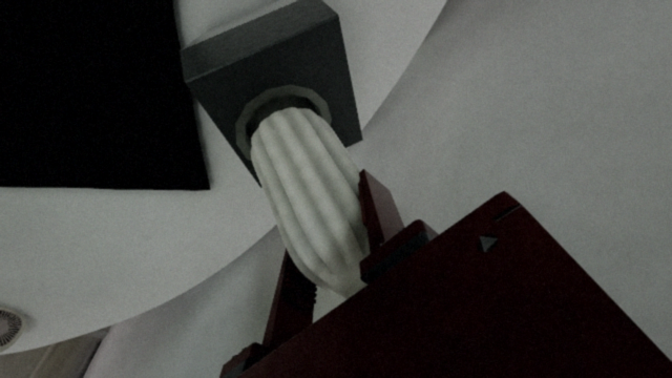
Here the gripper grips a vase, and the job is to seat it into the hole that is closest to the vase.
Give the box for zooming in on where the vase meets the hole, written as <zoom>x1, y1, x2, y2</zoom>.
<zoom>140, 40, 450, 350</zoom>
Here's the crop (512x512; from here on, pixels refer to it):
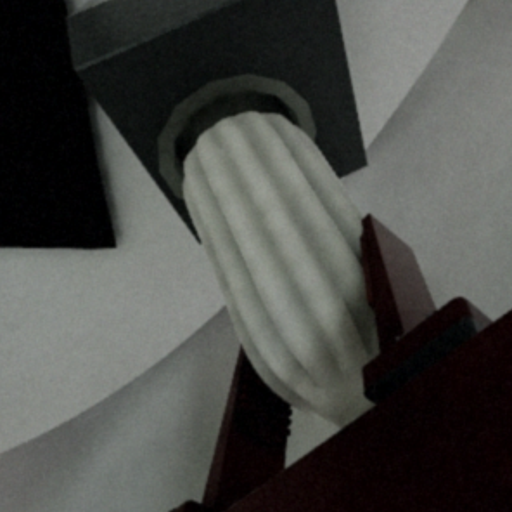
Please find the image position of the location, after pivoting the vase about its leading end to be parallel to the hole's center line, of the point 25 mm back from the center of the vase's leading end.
(256, 189)
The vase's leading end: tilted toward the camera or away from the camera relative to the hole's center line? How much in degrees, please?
Toward, 9 deg
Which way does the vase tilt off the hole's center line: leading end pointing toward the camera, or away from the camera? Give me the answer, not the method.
Toward
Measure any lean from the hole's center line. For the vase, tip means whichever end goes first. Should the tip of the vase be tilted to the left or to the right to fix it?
The tip should be tilted to the right.
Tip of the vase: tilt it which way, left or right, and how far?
2° to the right
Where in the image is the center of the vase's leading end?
(239, 153)
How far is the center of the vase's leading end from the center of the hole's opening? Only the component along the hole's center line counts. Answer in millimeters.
6.9 mm
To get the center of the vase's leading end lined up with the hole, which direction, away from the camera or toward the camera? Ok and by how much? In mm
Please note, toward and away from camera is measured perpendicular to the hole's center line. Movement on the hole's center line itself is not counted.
Away, 4.6 mm
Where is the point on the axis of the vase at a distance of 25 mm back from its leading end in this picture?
(261, 194)
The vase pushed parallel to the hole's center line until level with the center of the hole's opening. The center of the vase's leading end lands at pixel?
(235, 144)
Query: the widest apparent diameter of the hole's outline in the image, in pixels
132 px
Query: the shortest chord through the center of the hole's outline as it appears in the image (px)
107 px
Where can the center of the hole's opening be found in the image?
(241, 150)
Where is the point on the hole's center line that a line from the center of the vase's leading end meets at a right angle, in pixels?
(245, 159)
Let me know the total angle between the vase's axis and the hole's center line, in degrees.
10 deg
